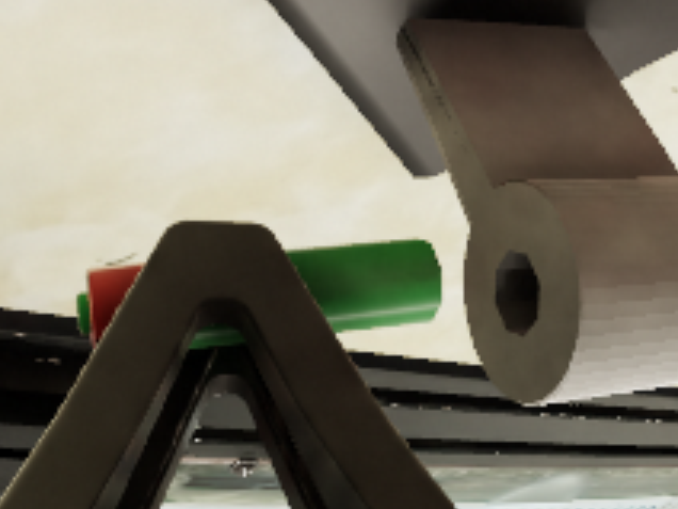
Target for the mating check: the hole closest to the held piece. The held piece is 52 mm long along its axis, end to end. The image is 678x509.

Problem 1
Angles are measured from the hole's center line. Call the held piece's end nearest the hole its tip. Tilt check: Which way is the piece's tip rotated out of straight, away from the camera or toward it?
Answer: The tip is rotated 6° toward the camera.
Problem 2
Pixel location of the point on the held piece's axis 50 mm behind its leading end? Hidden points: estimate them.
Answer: [91, 312]
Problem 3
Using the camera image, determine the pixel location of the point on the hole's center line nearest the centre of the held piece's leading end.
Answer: [427, 300]
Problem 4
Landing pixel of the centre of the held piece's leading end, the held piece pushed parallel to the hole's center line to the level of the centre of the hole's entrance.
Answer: [517, 273]
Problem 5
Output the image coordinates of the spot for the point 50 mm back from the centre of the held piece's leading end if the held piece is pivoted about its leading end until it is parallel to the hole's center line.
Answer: [93, 303]
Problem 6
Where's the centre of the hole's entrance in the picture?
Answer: [516, 293]
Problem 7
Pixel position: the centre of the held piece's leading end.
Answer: [428, 279]
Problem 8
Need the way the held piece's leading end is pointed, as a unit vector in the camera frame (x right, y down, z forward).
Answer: [0.97, -0.10, 0.24]
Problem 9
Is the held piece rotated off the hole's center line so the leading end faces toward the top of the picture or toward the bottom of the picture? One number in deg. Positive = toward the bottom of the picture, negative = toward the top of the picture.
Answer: -1
